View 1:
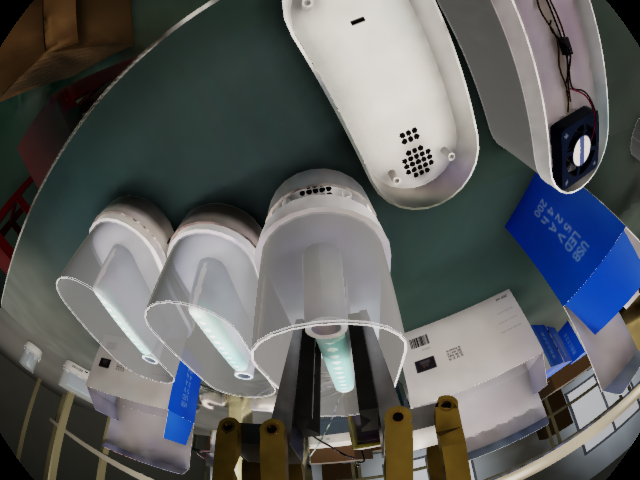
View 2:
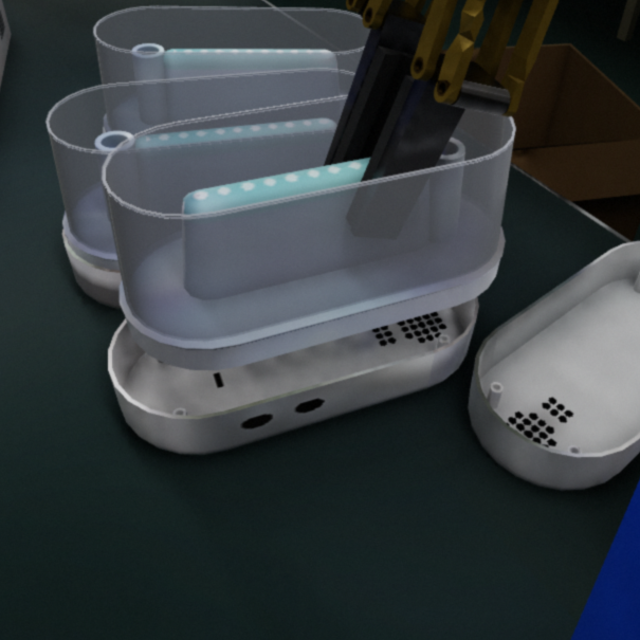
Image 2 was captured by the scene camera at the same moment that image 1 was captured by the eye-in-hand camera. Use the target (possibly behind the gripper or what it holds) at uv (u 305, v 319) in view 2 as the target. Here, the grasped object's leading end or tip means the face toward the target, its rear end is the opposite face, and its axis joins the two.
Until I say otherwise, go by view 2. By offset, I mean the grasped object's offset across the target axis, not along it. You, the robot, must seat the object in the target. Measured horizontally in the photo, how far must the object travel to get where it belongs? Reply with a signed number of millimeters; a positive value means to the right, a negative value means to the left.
-9 mm

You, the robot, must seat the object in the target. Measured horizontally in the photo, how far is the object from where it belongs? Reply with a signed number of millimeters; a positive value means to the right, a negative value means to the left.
+9 mm

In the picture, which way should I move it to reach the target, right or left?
left

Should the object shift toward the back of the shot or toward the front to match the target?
Toward the front

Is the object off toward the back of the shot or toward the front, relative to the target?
Toward the back
